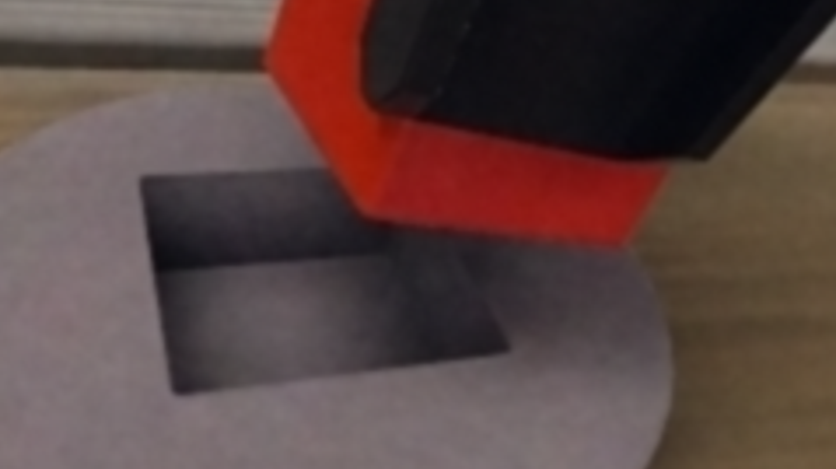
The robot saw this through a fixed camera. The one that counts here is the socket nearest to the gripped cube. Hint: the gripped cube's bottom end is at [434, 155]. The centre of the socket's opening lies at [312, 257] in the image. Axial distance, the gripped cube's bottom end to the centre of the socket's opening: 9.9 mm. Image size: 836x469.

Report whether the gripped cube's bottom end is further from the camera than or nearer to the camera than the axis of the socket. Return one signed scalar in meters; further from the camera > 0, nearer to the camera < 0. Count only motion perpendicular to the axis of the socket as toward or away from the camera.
0.0071

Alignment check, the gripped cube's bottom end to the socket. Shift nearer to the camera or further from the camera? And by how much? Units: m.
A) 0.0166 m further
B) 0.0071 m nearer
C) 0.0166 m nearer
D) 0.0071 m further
B

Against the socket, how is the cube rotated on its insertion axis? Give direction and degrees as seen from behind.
Anticlockwise 4°

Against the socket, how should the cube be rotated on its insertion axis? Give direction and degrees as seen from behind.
Clockwise 4°

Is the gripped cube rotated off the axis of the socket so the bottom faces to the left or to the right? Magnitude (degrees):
11 degrees left

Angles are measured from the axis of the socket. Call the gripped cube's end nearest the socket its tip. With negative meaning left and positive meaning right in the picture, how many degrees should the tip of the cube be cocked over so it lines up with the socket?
11°

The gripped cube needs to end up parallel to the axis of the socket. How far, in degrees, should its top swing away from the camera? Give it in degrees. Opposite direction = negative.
-10

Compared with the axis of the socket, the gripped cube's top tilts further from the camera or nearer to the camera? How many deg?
10 degrees further

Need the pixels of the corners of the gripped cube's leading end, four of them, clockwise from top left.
[259, 65], [481, 112], [624, 251], [362, 221]

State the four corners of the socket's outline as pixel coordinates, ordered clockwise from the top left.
[137, 175], [406, 164], [514, 353], [172, 396]

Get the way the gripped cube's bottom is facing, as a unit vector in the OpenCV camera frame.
[-0.35, 0.81, 0.47]

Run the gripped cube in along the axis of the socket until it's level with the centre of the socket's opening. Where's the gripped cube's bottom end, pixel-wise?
[417, 233]
